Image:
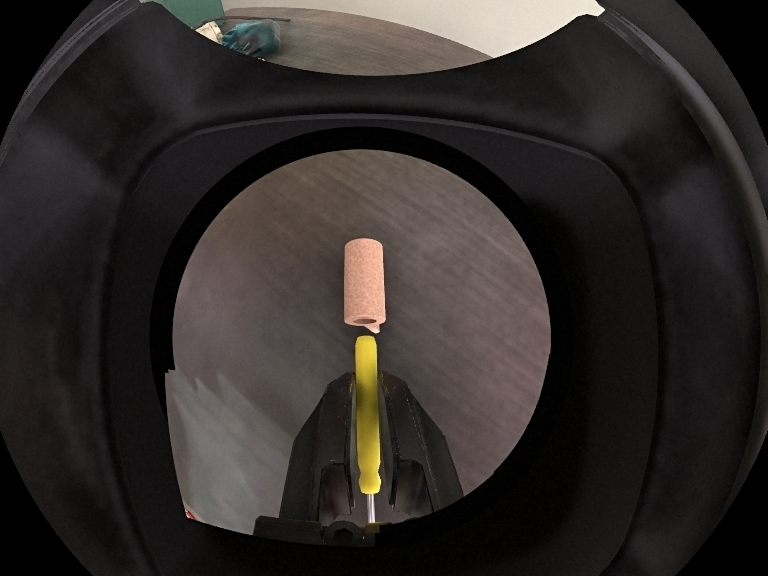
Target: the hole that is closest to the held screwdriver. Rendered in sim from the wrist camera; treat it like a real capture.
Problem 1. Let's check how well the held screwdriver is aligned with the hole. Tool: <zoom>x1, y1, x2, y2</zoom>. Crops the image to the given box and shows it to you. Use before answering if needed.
<zoom>320, 310, 460, 450</zoom>
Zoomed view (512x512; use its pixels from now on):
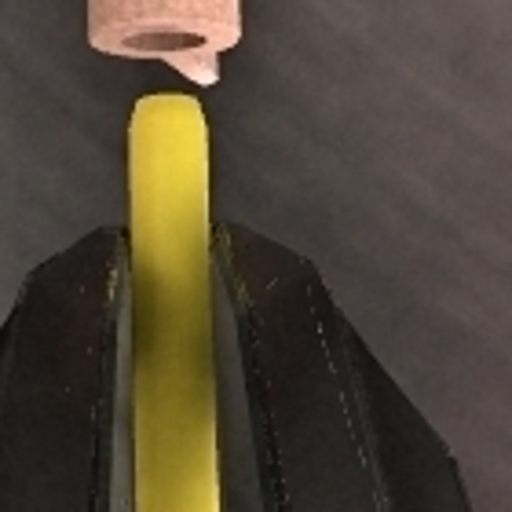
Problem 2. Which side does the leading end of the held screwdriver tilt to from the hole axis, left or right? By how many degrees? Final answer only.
1° right
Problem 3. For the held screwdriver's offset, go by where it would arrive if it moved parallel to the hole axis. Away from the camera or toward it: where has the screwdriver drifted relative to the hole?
Away from it
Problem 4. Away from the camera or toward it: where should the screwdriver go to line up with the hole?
Toward it
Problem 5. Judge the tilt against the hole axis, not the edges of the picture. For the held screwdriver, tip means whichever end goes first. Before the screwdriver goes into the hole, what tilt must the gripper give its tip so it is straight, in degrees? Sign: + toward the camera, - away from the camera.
+5°
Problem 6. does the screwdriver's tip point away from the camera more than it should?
yes
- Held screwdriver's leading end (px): (167, 101)
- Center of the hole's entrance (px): (164, 41)
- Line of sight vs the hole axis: 77°
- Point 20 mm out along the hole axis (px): (169, 224)
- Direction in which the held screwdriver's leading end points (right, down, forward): [-0.03, -0.91, 0.41]
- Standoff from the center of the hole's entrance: 6.2 mm
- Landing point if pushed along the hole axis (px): (166, 47)
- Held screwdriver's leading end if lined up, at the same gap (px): (165, 97)
